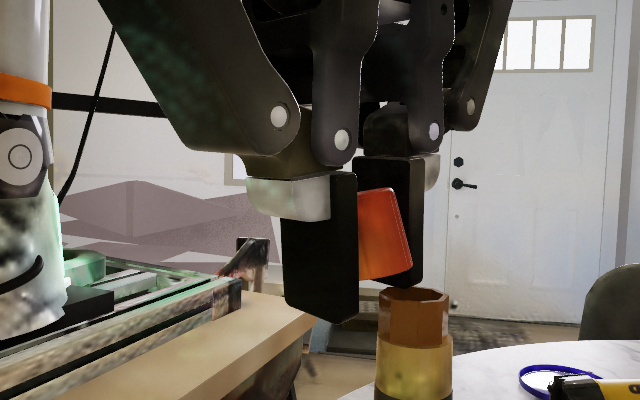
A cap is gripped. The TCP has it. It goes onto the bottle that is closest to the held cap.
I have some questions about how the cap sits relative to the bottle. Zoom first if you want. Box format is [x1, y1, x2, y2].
[200, 70, 460, 330]
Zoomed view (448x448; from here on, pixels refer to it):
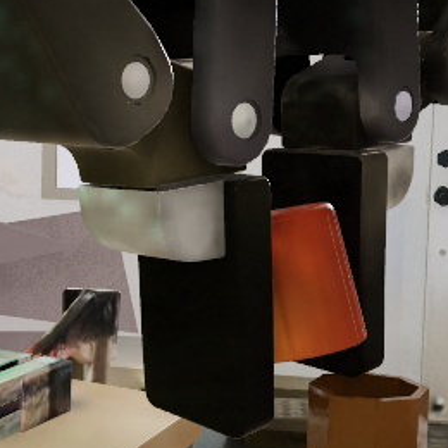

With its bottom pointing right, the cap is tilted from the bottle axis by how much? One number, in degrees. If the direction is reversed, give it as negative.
11

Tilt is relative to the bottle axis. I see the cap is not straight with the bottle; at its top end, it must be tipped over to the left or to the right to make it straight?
It must be tipped to the right.

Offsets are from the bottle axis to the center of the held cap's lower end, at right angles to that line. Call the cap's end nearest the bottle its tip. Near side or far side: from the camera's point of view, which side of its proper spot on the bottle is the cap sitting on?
Near side

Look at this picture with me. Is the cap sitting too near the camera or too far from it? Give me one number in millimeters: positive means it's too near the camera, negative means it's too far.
+4.4 mm

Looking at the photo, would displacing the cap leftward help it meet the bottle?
No

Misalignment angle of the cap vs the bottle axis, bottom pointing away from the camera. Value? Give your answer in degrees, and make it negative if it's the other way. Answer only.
-1

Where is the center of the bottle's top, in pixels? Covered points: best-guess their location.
[367, 385]

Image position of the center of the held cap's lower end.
[292, 347]

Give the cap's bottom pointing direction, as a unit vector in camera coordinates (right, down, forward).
[0.17, 0.99, 0.02]

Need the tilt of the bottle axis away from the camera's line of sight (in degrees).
76°

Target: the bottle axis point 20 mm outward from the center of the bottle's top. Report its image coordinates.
[372, 260]

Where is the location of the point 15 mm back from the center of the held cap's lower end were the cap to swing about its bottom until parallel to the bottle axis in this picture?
[294, 251]

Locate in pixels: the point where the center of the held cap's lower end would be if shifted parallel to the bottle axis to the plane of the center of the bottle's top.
[291, 388]
